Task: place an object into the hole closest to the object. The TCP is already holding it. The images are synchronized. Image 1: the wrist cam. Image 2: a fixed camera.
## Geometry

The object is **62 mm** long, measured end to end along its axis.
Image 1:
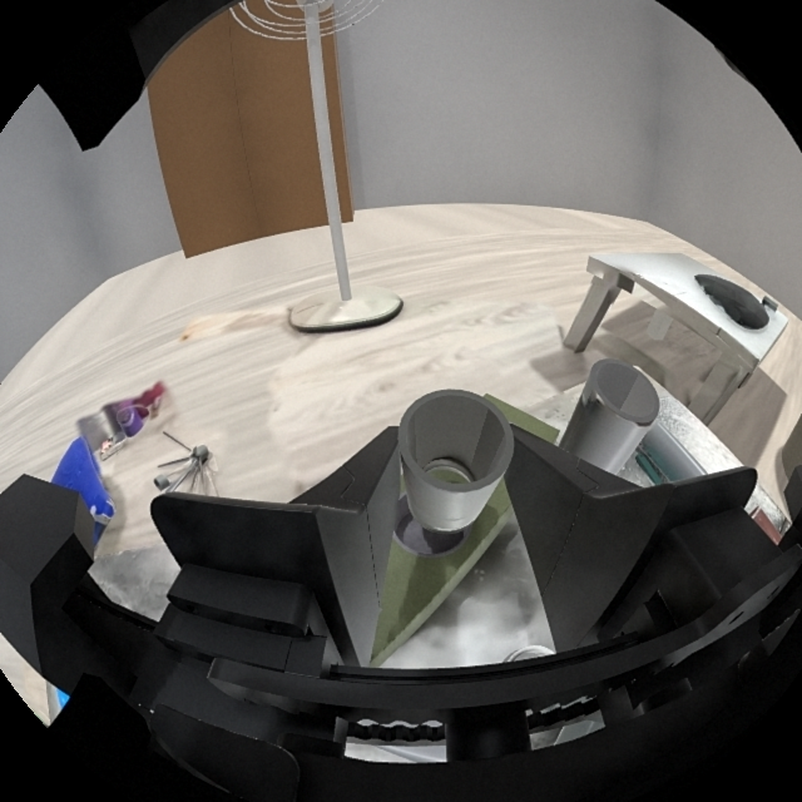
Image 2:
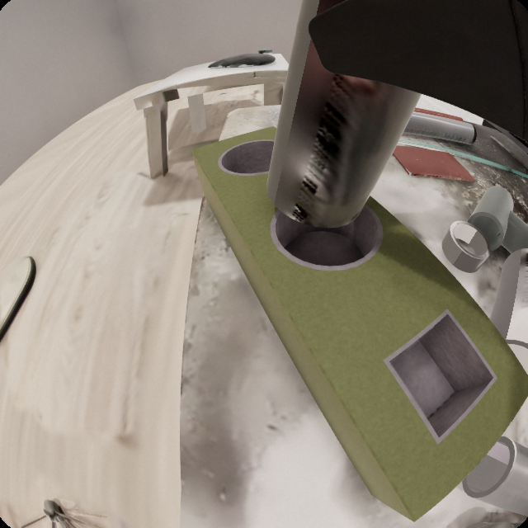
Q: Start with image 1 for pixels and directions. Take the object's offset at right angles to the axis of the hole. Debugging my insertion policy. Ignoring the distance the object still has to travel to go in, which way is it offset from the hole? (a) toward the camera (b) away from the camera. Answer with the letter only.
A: b
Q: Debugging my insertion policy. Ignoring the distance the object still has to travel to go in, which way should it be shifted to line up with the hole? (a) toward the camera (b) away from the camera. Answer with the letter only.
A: a
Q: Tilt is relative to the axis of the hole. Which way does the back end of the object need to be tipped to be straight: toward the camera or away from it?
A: The back end needs to be tipped away from the camera.
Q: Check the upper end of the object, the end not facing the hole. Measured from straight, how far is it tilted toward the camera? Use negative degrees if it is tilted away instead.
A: 14°
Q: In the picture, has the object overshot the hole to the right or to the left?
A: It has overshot to the right.
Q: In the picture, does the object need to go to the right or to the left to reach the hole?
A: It needs to go to the left.
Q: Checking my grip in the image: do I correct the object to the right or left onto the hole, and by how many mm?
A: Left, 6.1 mm
